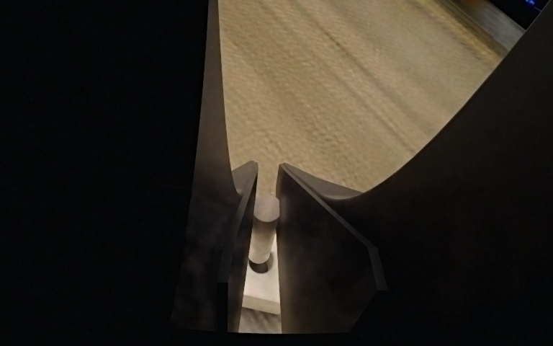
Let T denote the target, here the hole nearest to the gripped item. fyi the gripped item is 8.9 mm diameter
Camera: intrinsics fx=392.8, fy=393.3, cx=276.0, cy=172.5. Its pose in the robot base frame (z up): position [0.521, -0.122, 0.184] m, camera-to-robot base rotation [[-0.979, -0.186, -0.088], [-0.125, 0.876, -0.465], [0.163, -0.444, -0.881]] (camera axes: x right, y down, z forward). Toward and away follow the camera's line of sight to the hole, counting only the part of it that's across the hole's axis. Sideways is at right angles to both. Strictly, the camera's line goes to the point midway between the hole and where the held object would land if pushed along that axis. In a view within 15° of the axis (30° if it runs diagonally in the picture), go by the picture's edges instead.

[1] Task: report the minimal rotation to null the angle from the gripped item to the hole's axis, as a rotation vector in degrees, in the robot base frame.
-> [0, -4, 0]
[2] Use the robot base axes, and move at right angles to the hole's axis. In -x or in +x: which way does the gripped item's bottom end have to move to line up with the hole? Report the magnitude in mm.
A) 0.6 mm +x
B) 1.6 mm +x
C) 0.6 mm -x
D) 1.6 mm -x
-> D
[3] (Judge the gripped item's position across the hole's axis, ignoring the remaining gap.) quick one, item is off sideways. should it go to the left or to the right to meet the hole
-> to the right
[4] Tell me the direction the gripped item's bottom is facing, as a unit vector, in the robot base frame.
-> [-0.07, 0.00, -1.00]
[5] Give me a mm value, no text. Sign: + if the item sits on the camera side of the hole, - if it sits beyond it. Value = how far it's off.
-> -1.8
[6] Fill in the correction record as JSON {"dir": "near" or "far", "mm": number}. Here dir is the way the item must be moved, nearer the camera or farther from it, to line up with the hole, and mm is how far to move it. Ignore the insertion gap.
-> {"dir": "near", "mm": 1.8}
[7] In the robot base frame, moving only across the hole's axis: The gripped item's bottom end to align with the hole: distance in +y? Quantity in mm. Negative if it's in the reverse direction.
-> 2.4
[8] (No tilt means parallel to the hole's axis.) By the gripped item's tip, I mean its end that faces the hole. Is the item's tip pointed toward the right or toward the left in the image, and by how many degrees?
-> Toward the right, 4.0°
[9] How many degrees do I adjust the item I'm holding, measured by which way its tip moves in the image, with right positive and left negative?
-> -4.0°
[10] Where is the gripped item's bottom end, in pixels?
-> [258, 252]
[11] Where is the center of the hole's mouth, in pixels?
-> [261, 260]
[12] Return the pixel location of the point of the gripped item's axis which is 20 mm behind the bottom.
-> [261, 237]
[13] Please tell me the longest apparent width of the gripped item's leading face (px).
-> 22
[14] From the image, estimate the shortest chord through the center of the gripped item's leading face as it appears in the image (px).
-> 22
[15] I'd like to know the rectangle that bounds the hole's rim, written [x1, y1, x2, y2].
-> [248, 247, 273, 273]
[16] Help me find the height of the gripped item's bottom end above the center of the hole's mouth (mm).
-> 1.5
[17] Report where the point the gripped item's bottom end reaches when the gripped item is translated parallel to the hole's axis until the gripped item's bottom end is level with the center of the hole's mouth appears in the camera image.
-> [258, 253]
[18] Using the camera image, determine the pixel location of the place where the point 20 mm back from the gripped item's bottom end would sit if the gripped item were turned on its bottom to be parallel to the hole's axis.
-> [265, 237]
